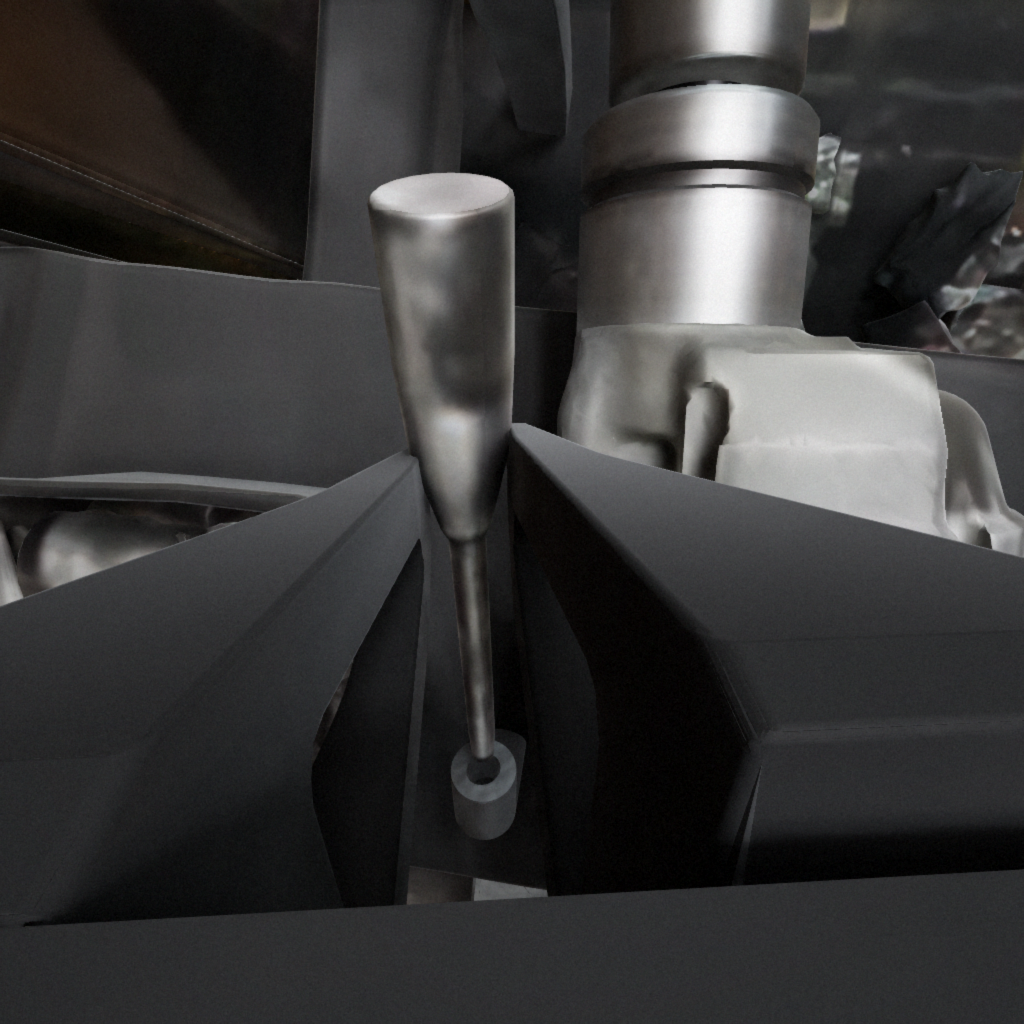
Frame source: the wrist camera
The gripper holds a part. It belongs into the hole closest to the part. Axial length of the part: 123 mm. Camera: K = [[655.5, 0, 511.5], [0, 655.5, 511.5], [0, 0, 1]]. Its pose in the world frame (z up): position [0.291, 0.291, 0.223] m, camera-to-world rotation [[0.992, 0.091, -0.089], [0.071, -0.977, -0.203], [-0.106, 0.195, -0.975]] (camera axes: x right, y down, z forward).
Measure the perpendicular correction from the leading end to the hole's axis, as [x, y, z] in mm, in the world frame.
[0.5, -1.5, 2.6]
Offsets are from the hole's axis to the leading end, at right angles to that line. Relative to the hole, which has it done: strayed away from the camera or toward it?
away
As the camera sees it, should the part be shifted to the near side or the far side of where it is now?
the near side
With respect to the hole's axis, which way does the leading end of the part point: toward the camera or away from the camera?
Away
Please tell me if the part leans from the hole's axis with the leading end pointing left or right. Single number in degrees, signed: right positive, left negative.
1
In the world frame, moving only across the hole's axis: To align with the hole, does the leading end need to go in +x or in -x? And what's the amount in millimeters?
0 mm
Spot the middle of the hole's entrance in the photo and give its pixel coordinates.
(483, 769)
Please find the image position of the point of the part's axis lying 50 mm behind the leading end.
(475, 625)
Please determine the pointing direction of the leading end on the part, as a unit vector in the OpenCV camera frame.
[0.00, 0.71, 0.70]
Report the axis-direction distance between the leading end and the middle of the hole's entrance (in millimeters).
1 mm
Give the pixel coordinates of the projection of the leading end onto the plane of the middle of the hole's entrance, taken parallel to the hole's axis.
(483, 756)
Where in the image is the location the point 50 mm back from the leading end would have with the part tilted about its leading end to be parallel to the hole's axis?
(477, 615)
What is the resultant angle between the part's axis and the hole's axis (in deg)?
3°
